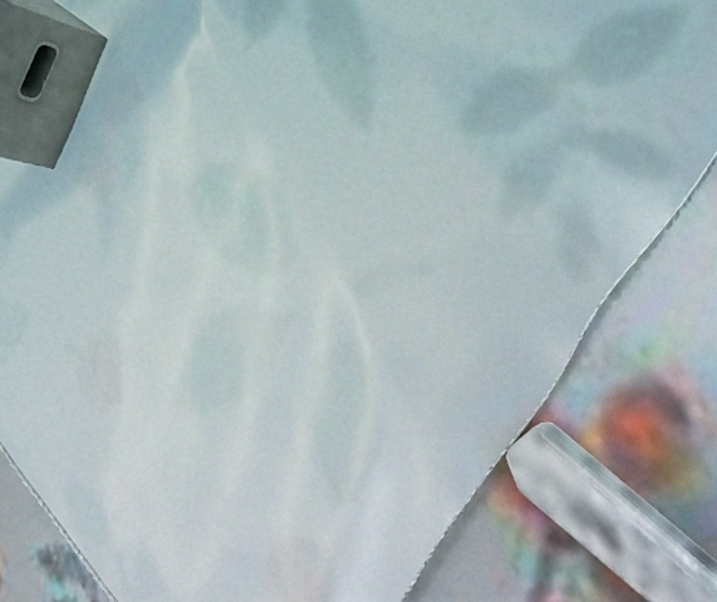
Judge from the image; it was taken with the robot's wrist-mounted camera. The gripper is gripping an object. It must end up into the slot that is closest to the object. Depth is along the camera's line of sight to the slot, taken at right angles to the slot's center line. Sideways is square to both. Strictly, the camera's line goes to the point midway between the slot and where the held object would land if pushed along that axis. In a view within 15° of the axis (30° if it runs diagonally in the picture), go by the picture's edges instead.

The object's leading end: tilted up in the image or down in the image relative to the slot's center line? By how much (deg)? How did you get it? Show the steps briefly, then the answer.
Leading end at (514, 441)
30 mm back along its center line: (632, 540)
If it were straight, that would be at (633, 536)
The difference has a component of 4.0 px down in the image
At about 5.3 px/mm, that's 4.0 / 5.3 = 0.8 mm
Its rear end leans asin(0.8 / 30) = 2° that way, so its leading end points up in the image
Answer: Up, 2 degrees
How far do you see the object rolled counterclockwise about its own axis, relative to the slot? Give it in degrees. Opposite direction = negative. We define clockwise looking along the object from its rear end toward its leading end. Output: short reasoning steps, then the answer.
Across its leading end, its midline runs from (506, 456) to (523, 427)
Matched to the slot, that would run from (504, 457) to (525, 425)
So it's rolled about 16° counterclockwise
Answer: 16
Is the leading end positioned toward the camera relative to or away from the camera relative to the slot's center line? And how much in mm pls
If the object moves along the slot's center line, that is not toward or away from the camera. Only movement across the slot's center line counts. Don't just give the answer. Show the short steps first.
Leading end at (514, 441), slot at (38, 71)
Gap along the axis ≈ 186.8 mm
Pushed straight in, it lands at (38, 63)
Its miss has a component of 5.8 px toward the camera
Scale that way ≈ 3.02 px/mm
Offset = 5.8 / 3.02 = 1.9 mm
Answer: Toward, 1.9 mm
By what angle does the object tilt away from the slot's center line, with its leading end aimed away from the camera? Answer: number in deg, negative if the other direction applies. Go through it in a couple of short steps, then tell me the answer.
Leading end at (514, 441)
30 mm back along its center line: (632, 540)
If it were straight, that would be at (633, 536)
The difference has a component of 2.9 px away from the camera
At about 1.09 px/mm, that's 2.9 / 1.09 = 2.7 mm
Its rear end leans asin(2.7 / 30) = 5° that way, so its leading end points toward the camera
Answer: -5
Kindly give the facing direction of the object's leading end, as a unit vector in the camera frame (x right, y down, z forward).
[-0.72, -0.57, 0.39]
